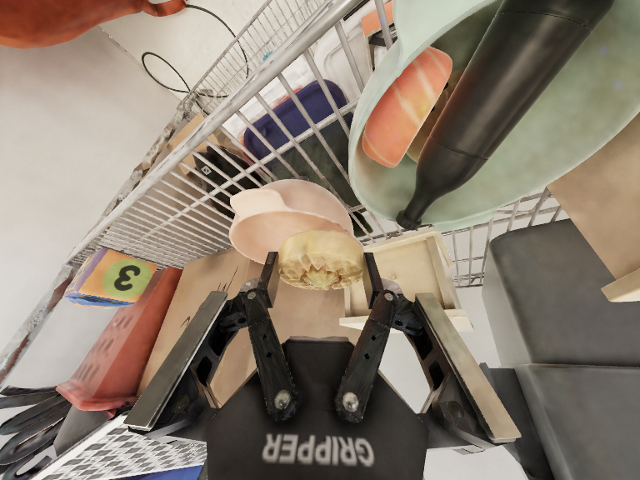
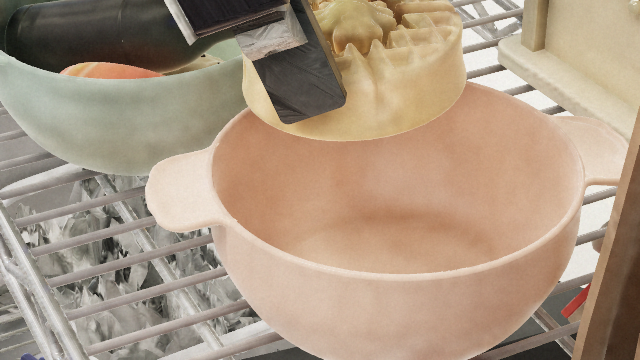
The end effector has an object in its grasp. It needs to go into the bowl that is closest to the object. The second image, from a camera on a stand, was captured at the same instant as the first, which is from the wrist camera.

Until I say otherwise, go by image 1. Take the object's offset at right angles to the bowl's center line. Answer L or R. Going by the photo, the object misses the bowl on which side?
R
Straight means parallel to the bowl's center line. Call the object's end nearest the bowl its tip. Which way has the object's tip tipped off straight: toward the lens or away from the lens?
Away from the lens, by 4°.
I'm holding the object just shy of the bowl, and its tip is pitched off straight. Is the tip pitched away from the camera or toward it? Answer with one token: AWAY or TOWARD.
AWAY
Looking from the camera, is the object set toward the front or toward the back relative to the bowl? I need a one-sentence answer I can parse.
It is set toward the front.
